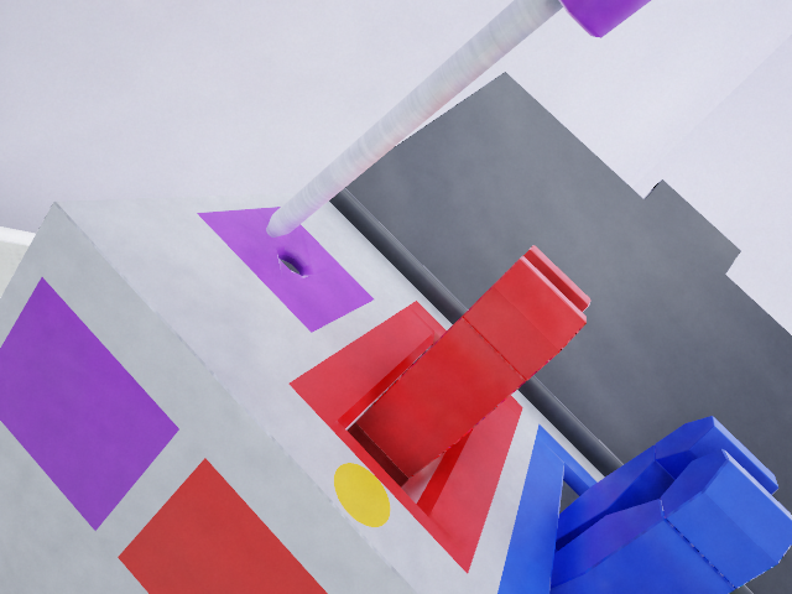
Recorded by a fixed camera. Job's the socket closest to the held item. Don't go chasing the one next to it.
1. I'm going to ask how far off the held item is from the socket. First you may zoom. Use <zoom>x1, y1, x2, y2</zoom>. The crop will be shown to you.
<zoom>100, 80, 350, 330</zoom>
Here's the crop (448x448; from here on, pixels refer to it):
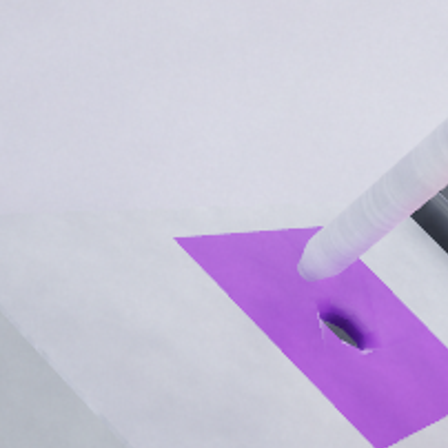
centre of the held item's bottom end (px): [306, 272]
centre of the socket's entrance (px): [349, 323]
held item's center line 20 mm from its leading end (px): [412, 181]
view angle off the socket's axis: 65 degrees
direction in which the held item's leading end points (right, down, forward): [-0.68, 0.40, 0.61]
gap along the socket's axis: 6 mm
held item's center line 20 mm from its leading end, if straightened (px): [408, 139]
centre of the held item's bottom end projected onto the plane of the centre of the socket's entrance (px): [280, 306]
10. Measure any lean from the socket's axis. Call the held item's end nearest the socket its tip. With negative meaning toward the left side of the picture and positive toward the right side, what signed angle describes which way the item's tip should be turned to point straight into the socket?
+9°
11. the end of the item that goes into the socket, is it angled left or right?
left
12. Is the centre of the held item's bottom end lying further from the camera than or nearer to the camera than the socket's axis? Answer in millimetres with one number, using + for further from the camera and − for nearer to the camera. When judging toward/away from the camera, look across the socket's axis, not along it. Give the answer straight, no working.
-8
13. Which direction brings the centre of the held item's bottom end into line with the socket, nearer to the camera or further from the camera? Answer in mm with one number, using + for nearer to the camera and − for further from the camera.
-8
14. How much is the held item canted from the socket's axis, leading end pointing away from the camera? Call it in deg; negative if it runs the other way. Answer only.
20
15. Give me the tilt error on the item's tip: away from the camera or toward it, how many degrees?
Away from the camera, 20°
